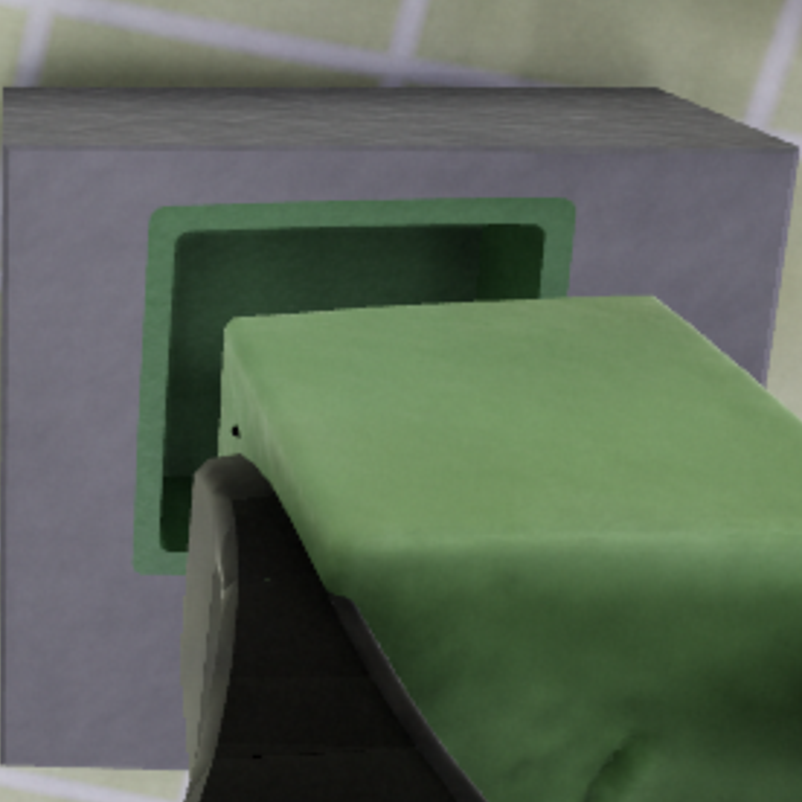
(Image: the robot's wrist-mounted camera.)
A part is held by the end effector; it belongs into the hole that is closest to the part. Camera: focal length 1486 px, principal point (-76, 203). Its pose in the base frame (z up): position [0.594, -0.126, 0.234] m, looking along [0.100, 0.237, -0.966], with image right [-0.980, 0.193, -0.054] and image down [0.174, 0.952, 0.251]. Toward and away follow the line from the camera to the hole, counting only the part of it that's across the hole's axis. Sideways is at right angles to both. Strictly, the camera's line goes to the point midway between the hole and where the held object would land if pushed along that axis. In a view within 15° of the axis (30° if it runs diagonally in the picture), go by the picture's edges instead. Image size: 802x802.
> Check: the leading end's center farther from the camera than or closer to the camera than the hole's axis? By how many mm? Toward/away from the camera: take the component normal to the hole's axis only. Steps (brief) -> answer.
Leading end at (425, 496), hole at (345, 393)
Gap along the axis ≈ 43.1 mm
Pushed straight in, it lands at (320, 325)
Its miss has a component of 72.4 px closer to the camera
Scale that way ≈ 8.39 px/mm
Offset = 72.4 / 8.39 = 8.6 mm
So: Closer, 8.6 mm

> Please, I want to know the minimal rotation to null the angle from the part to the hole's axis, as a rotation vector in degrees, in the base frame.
[3, 3, 0]

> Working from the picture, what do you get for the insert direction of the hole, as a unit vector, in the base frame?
[0.00, 0.00, -1.00]

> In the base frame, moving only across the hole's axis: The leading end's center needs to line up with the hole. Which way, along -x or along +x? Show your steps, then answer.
Move right ≈ -1.5 mm, along [-0.93, -0.36, 0.00]
Move farther from the camera ≈ 8.6 mm, along [-0.36, 0.93, 0.00]
x: -1.5 × -0.93 + 8.6 × -0.36 = -1.7 mm
So: -x

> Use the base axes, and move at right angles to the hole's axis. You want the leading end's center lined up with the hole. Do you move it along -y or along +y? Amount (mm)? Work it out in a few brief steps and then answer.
Move right ≈ -1.5 mm, along [-0.93, -0.36, 0.00]
Move farther from the camera ≈ 8.6 mm, along [-0.36, 0.93, 0.00]
y: -1.5 × -0.36 + 8.6 × 0.93 = 8.5 mm
So: +y, 8.5 mm

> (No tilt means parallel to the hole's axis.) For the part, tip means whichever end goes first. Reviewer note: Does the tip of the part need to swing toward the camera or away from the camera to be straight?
The tip needs to swing 4° away from the camera.

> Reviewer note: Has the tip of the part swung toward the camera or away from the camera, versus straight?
The tip has swung 4° toward the camera.

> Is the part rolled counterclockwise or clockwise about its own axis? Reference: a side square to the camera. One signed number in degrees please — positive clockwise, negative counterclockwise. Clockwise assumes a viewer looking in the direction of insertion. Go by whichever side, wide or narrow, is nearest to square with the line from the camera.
34

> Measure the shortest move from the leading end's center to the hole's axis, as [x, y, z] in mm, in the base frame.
[-1.7, 8.6, 0.0]

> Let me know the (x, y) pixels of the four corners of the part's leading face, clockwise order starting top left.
(220, 304), (663, 295), (613, 673), (205, 681)

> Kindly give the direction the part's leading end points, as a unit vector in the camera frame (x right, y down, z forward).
[0.00, -0.29, 0.96]

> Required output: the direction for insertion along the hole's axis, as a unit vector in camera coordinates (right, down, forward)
[0.05, -0.25, 0.97]
